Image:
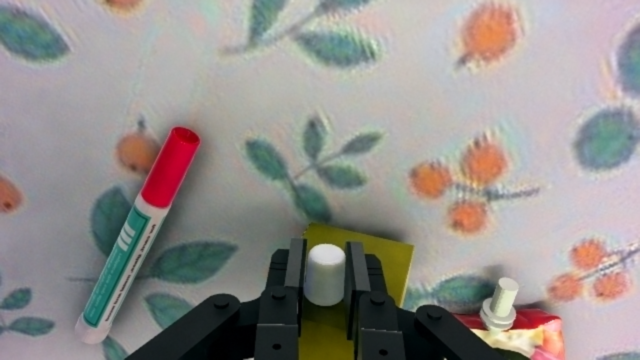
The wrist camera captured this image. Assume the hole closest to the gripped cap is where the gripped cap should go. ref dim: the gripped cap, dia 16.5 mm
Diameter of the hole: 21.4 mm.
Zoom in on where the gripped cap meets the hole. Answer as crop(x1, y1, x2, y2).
crop(250, 220, 360, 330)
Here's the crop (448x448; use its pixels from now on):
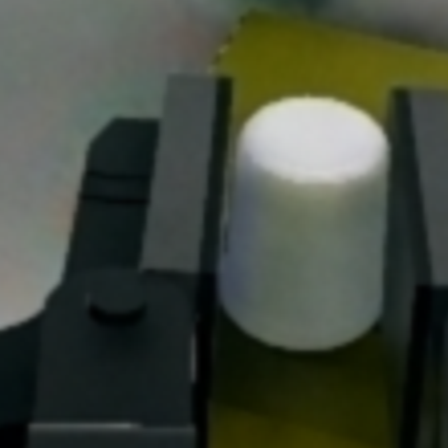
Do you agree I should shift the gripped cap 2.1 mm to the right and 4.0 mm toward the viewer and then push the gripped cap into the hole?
Not yet. That move goes the wrong way. Shift the gripped cap 2.1 mm to the right and 4.0 mm away from the viewer. Then slide it straight in.
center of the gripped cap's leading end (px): [302, 293]
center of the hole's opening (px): [323, 293]
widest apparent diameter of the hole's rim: 207 px
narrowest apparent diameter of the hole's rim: 137 px
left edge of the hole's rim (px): [220, 281]
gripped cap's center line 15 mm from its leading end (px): [311, 175]
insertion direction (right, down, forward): [-0.07, 0.88, 0.47]
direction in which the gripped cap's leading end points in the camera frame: [-0.05, 0.87, 0.50]
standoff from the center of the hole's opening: 3.1 mm
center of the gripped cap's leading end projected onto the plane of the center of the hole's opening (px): [300, 316]
